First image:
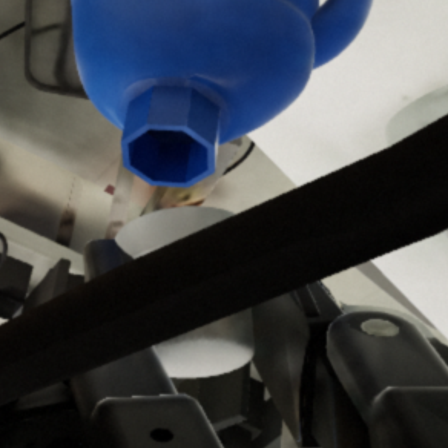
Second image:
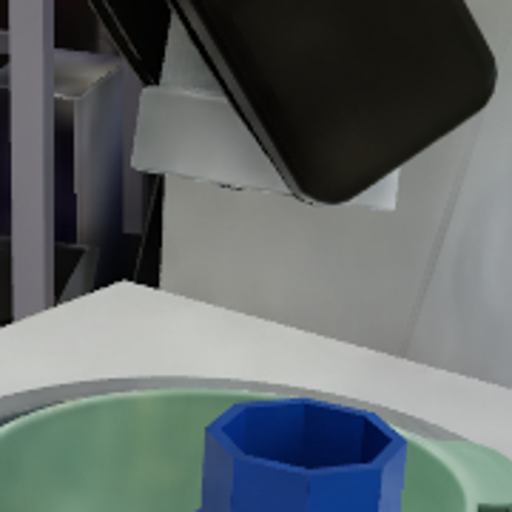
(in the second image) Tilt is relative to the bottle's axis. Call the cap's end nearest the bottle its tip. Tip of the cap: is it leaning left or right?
Left.
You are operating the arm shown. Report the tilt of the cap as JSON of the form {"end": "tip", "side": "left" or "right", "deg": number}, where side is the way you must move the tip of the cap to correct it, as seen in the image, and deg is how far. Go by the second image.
{"end": "tip", "side": "right", "deg": 3.8}
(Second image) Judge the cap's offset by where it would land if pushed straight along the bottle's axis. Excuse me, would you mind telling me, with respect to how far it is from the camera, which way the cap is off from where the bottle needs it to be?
Too far from the camera
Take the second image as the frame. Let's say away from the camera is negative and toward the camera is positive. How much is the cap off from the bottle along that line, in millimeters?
-3 mm
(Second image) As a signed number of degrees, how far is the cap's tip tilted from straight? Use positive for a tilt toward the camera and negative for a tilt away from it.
+15.5°
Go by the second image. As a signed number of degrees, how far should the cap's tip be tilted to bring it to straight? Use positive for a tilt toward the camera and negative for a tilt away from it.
-15.5°
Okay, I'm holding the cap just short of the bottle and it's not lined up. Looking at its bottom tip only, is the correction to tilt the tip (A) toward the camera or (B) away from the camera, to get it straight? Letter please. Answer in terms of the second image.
B
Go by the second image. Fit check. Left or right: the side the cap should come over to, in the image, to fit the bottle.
Right
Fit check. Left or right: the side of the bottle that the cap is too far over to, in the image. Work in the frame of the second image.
Left
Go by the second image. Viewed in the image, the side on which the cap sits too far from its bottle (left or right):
Left
